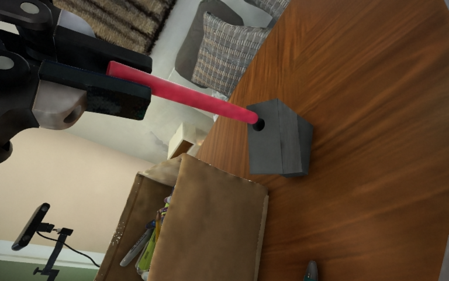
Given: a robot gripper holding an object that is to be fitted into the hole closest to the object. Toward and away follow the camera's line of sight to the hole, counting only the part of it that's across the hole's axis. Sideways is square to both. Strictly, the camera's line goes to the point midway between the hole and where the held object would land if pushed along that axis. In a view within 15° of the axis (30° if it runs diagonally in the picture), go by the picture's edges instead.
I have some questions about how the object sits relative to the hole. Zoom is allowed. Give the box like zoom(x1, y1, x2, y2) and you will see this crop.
zoom(200, 70, 300, 170)
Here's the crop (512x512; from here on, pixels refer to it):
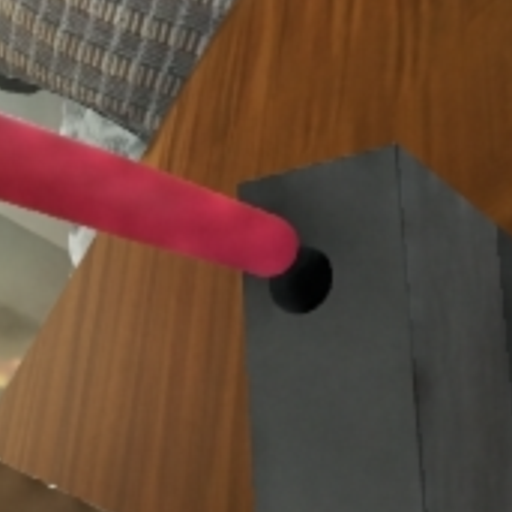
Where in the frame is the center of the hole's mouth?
(300,279)
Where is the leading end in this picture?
(281,250)
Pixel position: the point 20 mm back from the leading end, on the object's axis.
(187,219)
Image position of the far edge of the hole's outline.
(271,267)
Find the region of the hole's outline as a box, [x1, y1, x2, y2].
[268, 245, 332, 314]
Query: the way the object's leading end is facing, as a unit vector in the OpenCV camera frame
[0.74, 0.14, 0.66]
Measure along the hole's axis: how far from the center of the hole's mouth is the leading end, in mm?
3.2 mm
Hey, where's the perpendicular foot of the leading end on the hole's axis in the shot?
(290,275)
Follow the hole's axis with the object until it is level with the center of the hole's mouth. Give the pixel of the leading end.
(291,254)
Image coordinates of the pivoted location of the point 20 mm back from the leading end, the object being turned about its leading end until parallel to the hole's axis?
(213,220)
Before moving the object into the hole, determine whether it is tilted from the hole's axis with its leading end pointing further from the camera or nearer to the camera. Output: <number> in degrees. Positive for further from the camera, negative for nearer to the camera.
-12
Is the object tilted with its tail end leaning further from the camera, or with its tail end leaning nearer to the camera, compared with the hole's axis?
Further
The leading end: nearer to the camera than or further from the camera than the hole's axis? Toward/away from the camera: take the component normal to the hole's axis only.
Further
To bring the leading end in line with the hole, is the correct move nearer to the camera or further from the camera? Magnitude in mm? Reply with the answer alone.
3.1 mm nearer
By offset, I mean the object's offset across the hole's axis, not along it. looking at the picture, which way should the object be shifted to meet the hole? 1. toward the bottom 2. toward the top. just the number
1
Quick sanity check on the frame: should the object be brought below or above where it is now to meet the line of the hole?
Below
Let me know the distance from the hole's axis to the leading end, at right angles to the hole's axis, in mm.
4.2
